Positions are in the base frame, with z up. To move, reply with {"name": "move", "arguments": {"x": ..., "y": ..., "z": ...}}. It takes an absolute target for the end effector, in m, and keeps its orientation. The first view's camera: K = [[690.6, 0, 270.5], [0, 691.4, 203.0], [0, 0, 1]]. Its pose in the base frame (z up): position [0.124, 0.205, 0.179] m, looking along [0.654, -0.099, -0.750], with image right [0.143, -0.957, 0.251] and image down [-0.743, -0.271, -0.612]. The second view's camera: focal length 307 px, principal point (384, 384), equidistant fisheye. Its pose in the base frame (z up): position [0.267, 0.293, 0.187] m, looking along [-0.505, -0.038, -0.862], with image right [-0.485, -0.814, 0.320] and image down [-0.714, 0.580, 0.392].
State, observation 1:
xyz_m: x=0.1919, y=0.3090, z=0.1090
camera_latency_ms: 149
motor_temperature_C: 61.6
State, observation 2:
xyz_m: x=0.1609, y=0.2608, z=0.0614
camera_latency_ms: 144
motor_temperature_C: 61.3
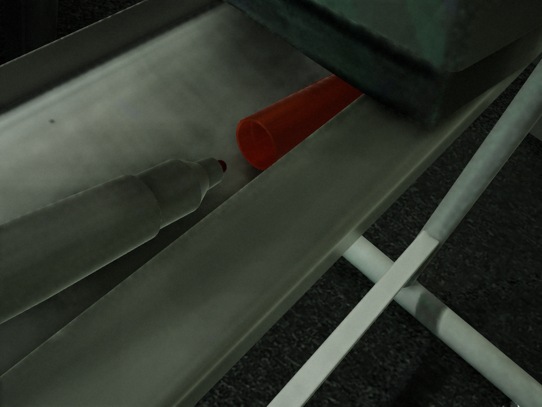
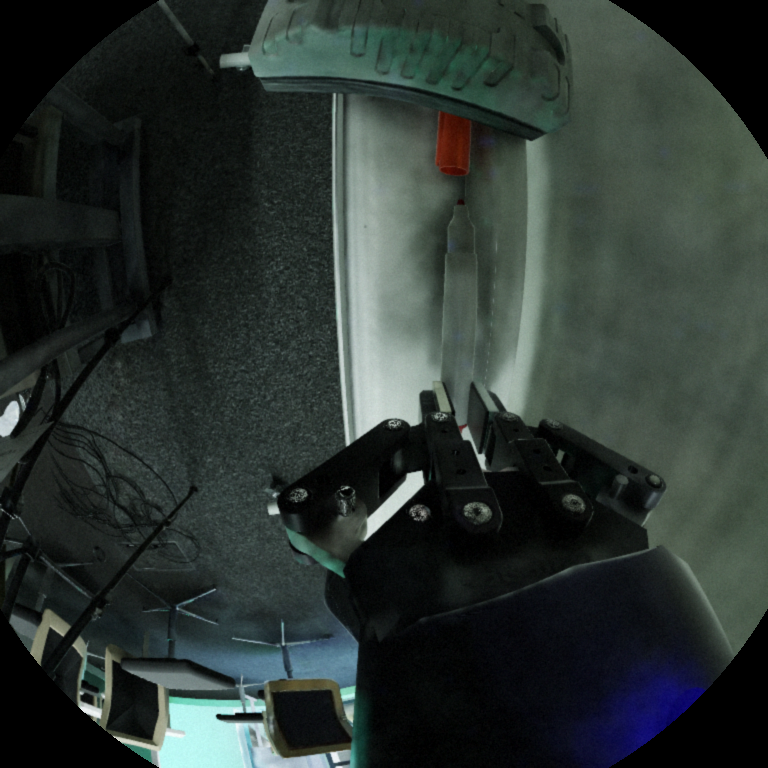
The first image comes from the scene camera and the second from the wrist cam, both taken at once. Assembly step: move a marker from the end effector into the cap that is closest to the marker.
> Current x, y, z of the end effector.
x=0.1609, y=0.2608, z=0.0614
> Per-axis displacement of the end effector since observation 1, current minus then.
x=-0.0310, y=-0.0482, z=-0.0476
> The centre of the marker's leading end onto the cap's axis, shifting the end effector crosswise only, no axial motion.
{"name": "move", "arguments": {"x": 0.1627, "y": 0.2633, "z": 0.0571}}
